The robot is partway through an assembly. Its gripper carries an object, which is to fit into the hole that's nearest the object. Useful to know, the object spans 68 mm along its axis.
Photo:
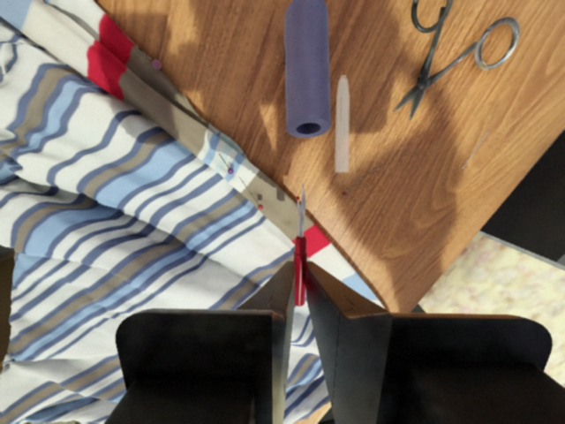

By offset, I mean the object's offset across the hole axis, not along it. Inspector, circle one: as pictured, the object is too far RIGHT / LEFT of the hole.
Left

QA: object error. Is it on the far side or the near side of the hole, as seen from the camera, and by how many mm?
Far side, 2 mm

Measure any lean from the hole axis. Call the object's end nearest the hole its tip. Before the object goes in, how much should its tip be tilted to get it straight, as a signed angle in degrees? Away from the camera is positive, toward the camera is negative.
+14.5°

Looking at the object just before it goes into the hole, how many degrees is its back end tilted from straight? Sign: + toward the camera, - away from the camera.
-14.5°

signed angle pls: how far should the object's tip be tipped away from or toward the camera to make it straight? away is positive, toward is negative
+14.5°

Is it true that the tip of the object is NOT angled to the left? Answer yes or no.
yes

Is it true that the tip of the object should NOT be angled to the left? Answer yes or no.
no
